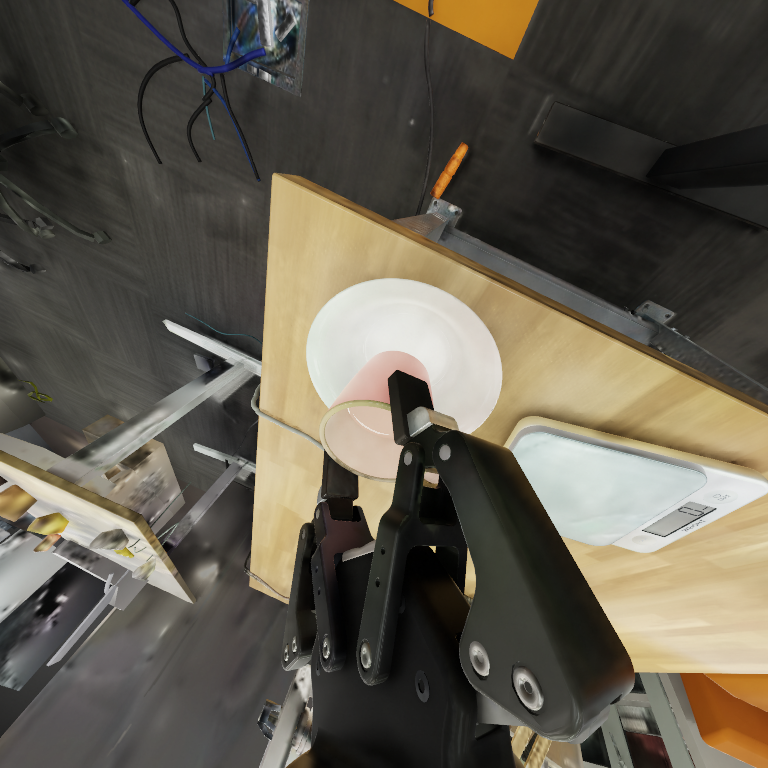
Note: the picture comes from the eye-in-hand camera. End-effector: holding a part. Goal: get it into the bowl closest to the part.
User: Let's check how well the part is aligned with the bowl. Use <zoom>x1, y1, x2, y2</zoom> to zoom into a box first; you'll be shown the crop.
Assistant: <zoom>240, 130, 680, 570</zoom>
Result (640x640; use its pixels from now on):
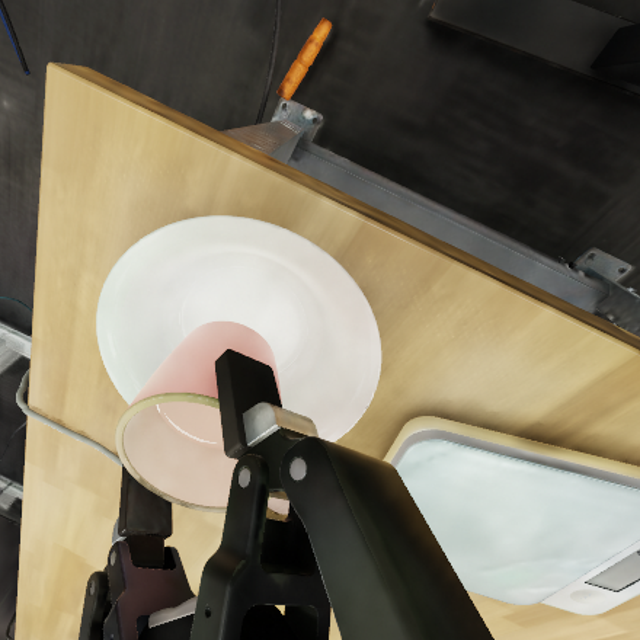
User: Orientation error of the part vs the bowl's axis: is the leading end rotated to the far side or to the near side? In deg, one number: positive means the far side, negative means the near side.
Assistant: -0.2
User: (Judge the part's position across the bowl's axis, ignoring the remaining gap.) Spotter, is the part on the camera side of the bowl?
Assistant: Yes
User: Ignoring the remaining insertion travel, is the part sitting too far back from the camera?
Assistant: No.
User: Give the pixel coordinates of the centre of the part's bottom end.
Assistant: [227, 361]
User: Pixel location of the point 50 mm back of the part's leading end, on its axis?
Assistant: [206, 430]
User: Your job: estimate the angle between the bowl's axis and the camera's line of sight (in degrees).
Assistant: 37.3 degrees
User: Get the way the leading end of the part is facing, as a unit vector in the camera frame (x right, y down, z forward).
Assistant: [0.21, -0.59, 0.78]
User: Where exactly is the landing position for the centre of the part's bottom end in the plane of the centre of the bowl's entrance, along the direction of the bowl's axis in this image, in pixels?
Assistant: [231, 350]
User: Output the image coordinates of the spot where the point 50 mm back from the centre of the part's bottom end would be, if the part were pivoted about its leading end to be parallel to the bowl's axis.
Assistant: [200, 428]
